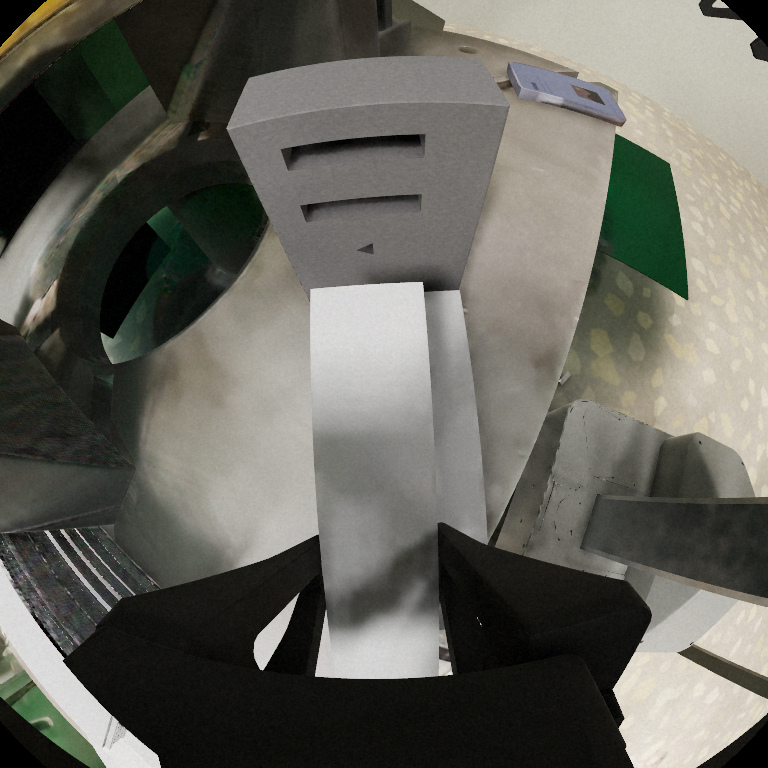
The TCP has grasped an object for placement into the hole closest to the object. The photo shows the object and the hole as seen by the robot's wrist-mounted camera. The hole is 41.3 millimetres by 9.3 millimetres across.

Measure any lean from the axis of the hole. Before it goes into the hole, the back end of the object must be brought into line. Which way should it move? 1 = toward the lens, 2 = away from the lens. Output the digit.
1
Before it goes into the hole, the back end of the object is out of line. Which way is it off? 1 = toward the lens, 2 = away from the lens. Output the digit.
2
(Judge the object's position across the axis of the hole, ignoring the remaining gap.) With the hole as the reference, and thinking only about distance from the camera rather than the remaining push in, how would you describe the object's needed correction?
Closer to the camera
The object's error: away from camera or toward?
Away from the camera.
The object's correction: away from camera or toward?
Toward the camera.
